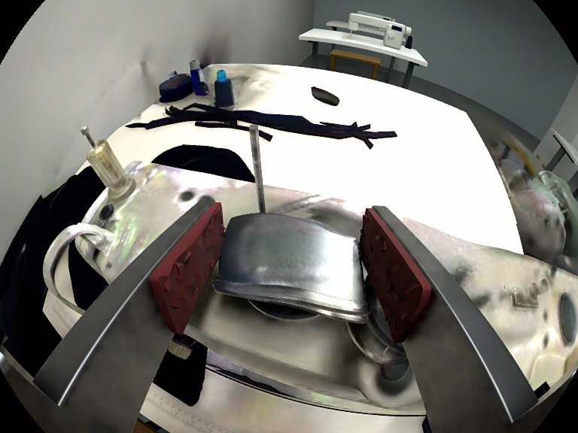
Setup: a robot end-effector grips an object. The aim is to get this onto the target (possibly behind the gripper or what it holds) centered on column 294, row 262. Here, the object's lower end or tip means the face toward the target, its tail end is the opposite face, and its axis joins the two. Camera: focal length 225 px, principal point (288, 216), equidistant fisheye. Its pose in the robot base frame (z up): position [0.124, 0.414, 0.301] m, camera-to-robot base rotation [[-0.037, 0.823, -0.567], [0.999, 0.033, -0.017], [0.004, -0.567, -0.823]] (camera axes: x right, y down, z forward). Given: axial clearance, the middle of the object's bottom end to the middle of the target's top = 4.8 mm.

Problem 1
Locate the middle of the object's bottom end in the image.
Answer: (293, 261)
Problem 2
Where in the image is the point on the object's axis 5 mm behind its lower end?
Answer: (294, 255)
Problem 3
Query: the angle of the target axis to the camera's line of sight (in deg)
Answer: 22.9
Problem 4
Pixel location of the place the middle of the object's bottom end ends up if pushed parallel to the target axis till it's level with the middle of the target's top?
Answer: (293, 267)
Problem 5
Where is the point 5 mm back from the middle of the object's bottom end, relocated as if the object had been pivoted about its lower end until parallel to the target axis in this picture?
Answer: (294, 255)
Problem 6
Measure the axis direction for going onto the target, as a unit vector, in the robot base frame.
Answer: [0.00, 0.00, -1.00]
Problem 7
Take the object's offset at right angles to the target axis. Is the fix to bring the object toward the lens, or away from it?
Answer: Away from the lens, 1.8 mm.
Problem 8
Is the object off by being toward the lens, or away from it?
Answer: Toward the lens, 1.8 mm.
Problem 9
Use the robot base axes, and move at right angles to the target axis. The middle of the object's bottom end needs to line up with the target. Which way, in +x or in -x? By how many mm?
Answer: 1.8 mm -x
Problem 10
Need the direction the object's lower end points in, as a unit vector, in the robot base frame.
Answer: [-0.01, 0.00, -1.00]
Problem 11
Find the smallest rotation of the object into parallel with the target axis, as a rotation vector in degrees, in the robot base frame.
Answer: [0, -1, 0]
